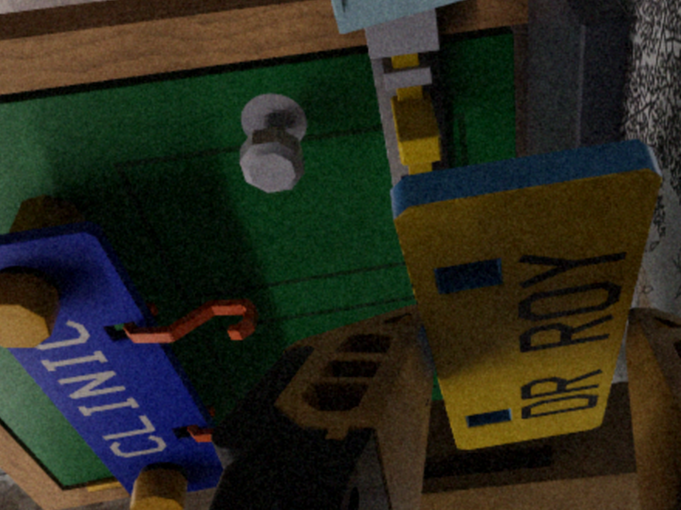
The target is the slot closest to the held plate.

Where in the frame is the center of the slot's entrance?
[485, 462]
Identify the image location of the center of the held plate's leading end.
[527, 429]
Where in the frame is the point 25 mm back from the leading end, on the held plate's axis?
[527, 399]
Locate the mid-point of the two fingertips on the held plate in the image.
[528, 322]
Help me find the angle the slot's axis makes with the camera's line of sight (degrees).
29
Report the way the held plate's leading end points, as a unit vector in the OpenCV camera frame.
[0.07, 0.50, 0.86]
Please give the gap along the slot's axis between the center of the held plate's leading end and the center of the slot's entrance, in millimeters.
24.1
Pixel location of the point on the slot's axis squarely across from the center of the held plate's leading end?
[482, 424]
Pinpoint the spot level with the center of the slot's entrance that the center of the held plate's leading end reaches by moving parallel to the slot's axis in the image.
[527, 466]
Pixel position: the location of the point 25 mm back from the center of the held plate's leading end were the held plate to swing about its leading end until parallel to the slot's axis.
[527, 383]
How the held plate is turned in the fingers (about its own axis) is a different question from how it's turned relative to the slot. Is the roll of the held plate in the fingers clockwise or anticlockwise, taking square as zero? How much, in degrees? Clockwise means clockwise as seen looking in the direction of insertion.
11° anticlockwise
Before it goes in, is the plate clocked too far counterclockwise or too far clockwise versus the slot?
counterclockwise
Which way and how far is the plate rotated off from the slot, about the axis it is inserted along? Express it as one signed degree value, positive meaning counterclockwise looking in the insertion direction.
+3°
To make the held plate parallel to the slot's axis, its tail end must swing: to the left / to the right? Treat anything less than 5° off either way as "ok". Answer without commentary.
ok
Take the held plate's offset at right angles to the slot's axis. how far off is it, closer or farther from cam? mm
closer, 2.4 mm
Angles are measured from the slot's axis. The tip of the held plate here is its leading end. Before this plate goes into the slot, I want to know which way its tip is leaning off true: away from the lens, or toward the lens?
Away from the lens
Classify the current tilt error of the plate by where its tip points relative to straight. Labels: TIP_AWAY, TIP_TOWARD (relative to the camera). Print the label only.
TIP_AWAY
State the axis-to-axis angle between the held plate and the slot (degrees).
12
